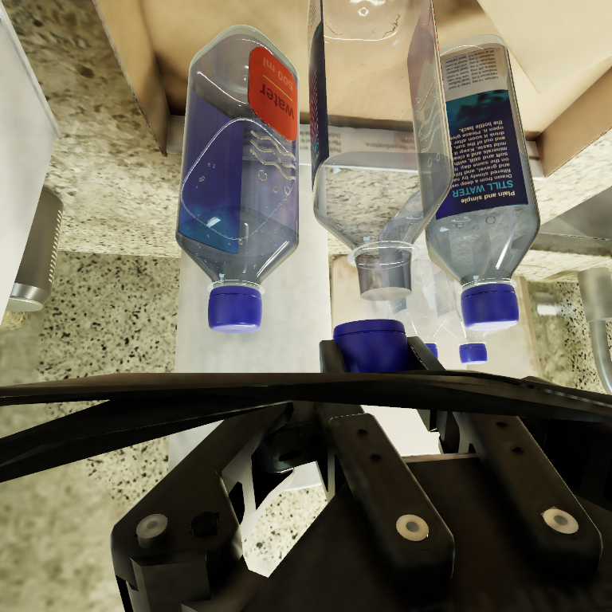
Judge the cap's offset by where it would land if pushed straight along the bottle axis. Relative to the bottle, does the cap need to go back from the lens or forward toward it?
Back from the lens, 13 mm.
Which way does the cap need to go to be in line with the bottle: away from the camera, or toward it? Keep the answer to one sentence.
It needs to go away from the camera.
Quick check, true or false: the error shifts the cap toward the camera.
True
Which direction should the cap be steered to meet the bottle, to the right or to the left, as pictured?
It should be steered to the right.
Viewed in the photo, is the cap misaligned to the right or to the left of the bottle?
Left
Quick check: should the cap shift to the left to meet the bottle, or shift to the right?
It should shift to the right.
